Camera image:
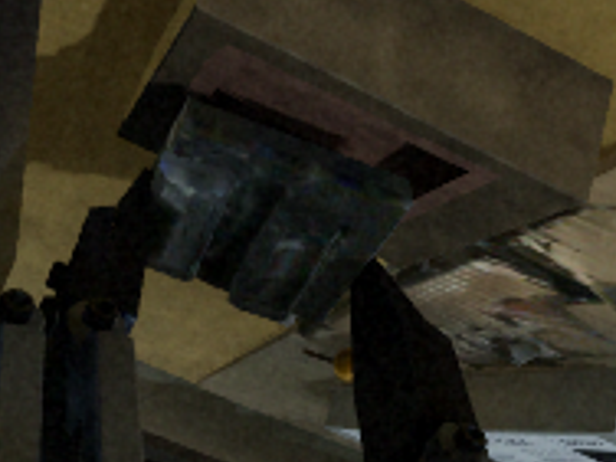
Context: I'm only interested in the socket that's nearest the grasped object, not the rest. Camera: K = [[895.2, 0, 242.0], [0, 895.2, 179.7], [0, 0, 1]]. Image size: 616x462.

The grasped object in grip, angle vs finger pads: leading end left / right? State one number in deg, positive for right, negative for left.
0
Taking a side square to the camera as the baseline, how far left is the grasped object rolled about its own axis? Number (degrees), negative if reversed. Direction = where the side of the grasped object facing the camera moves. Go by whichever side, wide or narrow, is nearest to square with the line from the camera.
-22
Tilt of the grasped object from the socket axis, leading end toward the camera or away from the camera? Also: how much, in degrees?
Away, 30 degrees
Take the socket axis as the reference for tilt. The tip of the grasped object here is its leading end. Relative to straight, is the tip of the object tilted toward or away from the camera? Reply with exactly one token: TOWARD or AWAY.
AWAY
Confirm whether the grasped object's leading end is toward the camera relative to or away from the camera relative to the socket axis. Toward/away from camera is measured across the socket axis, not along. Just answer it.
Away
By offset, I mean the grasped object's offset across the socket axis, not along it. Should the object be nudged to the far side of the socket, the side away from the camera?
No
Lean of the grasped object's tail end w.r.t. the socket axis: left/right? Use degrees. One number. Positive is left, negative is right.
-11
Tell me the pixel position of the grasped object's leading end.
[259, 200]
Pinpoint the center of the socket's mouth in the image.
[317, 148]
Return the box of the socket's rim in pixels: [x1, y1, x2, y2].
[191, 66, 461, 217]
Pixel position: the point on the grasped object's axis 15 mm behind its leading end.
[257, 245]
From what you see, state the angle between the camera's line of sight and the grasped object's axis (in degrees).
40 degrees
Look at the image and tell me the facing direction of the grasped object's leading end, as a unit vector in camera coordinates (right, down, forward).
[0.05, -0.63, 0.78]
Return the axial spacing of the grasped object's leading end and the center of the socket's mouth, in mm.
13.9 mm
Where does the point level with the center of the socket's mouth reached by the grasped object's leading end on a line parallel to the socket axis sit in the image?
[278, 149]
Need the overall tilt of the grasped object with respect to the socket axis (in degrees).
32 degrees
